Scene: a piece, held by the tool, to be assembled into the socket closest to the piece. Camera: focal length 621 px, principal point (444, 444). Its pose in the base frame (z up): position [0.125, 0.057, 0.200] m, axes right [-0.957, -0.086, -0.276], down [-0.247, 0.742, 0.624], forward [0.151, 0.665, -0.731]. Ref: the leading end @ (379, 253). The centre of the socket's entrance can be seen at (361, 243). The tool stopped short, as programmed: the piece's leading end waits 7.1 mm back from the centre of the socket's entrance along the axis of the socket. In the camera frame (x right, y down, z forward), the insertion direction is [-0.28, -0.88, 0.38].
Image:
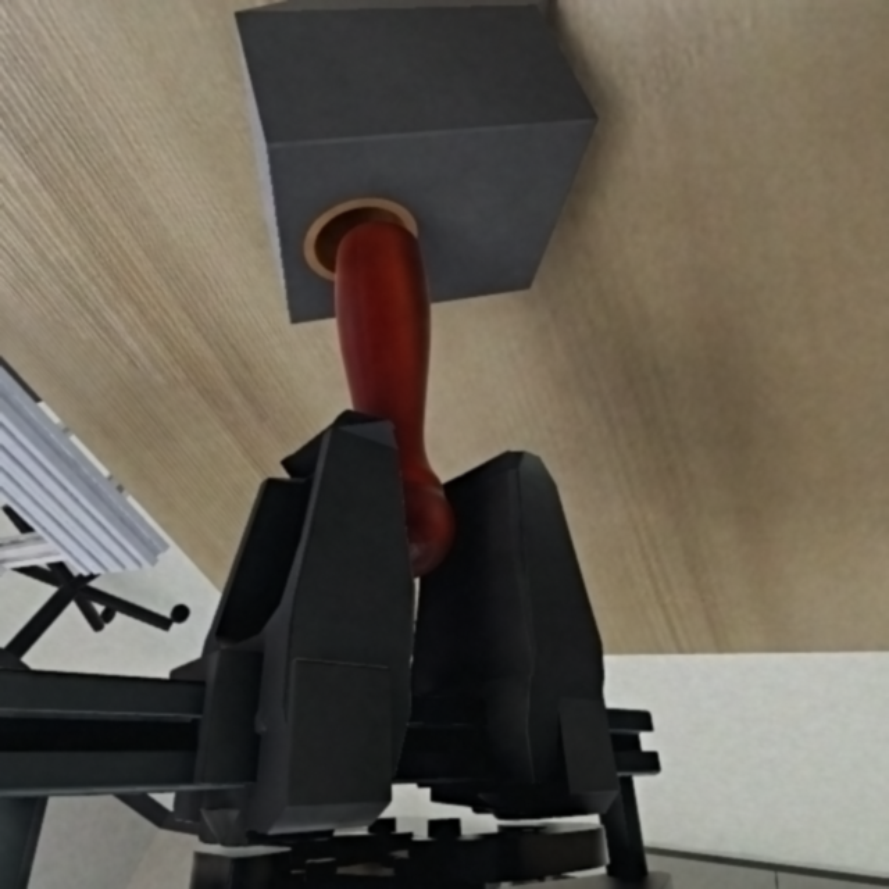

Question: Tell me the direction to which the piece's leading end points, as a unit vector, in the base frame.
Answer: [0.38, -0.28, -0.88]
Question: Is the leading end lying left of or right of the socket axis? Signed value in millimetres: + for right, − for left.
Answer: +3
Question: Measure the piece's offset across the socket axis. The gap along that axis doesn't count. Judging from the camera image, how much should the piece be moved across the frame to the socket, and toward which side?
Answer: 3 mm toward the left
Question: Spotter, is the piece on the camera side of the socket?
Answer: Yes
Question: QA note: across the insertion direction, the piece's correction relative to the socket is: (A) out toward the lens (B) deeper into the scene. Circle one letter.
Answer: B
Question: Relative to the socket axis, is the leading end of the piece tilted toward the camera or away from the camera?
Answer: Away
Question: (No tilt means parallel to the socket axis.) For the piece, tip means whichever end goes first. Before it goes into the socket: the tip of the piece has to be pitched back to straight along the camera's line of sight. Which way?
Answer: Toward the lens
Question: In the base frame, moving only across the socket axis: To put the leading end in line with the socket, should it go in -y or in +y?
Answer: +y
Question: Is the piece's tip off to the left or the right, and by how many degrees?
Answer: The right, 9.6°
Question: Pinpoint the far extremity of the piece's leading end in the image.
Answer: (387, 284)
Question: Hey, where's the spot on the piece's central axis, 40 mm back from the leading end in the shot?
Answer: (389, 407)
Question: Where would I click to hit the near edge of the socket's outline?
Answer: (350, 209)
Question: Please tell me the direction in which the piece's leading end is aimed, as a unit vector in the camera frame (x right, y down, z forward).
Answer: [-0.10, -0.85, 0.52]
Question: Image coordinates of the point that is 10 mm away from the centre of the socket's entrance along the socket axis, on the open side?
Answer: (372, 278)
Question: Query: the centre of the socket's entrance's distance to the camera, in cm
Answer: 14.7 cm
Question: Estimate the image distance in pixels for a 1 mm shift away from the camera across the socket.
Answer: 3.2
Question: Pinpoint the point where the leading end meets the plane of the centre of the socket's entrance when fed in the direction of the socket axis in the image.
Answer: (371, 228)
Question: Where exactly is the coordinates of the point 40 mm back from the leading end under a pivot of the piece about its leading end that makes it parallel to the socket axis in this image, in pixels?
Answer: (430, 415)
